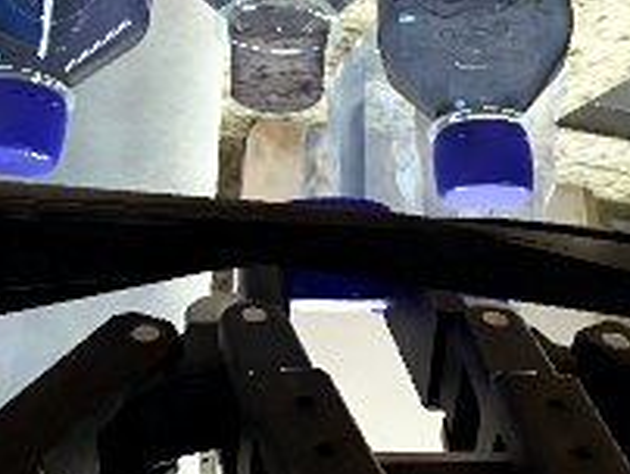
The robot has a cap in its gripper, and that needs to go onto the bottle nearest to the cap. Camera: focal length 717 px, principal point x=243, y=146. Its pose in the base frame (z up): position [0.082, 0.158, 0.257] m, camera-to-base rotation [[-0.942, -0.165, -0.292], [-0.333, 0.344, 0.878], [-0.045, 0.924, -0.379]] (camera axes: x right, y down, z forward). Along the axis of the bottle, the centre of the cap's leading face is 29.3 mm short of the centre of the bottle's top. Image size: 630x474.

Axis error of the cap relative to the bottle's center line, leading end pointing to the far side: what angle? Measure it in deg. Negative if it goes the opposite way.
-5.7

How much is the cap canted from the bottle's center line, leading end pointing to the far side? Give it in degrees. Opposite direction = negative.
-5.7

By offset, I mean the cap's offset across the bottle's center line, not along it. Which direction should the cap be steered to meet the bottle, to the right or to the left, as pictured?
It should be steered to the left.

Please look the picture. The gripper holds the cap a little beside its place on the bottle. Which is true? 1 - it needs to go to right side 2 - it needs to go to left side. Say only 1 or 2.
2

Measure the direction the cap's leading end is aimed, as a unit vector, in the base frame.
[0.06, -0.08, -0.99]

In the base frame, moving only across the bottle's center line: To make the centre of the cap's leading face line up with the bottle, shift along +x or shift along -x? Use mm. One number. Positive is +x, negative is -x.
+12.6

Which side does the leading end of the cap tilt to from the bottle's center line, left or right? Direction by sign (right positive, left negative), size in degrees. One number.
-1.2

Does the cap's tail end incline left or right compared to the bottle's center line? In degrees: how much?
1.2° right

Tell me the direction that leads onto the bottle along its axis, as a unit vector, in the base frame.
[0.00, 0.00, -1.00]

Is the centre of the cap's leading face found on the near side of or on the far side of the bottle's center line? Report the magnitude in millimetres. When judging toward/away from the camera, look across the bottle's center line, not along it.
1.4 mm to the far side

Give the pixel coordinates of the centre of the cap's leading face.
x=329, y=210

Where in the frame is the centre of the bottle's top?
x=276, y=94

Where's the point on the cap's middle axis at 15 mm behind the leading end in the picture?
x=330, y=275

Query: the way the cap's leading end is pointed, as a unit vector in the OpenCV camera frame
[0.02, -0.96, 0.29]

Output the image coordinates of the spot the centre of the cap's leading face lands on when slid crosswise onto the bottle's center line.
x=272, y=207

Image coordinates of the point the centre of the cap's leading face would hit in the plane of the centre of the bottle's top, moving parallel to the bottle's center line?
x=329, y=97
